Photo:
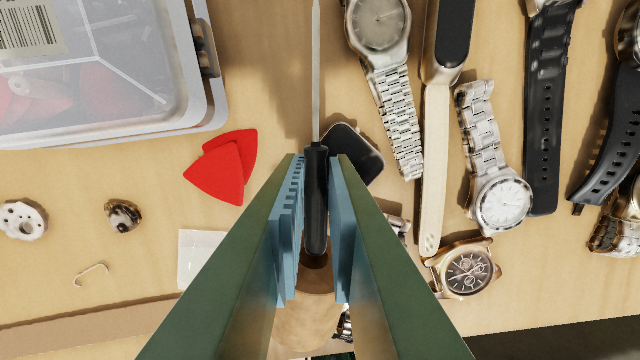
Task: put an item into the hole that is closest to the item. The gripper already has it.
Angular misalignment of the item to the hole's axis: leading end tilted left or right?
Right
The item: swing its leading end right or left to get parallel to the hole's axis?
Left
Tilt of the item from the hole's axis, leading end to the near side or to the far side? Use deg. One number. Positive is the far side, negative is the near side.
+1.4
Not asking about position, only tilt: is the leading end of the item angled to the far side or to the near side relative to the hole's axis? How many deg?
Far side, 1.4°
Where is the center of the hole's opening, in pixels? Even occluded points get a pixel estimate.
(313, 256)
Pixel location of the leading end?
(315, 250)
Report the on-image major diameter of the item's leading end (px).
21 px
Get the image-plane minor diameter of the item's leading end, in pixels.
15 px
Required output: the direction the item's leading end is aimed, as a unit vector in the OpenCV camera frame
[-0.01, 0.92, 0.39]
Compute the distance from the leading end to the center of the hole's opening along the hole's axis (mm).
3.2 mm
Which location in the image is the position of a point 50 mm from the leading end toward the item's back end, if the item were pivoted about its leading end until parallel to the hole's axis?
(338, 143)
